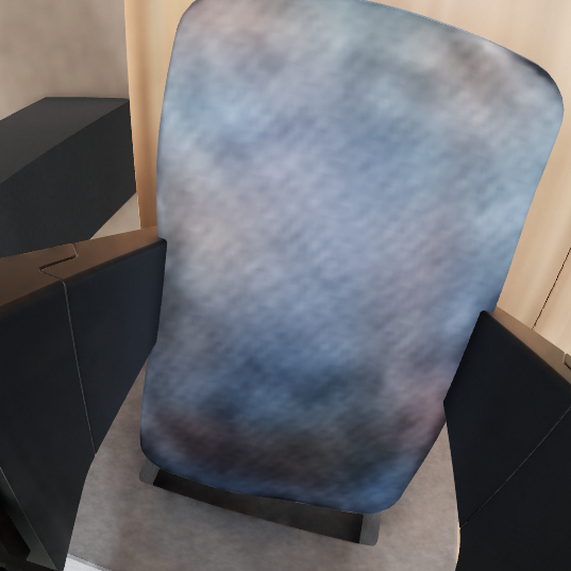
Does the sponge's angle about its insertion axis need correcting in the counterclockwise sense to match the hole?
No.
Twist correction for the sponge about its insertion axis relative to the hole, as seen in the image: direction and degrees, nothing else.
clockwise 5°
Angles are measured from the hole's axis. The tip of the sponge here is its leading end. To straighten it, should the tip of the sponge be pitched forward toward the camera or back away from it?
The tip should be pitched back away from the camera.
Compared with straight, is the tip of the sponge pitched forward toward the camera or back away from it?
The tip is pitched forward toward the camera.
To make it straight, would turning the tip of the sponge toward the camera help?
No
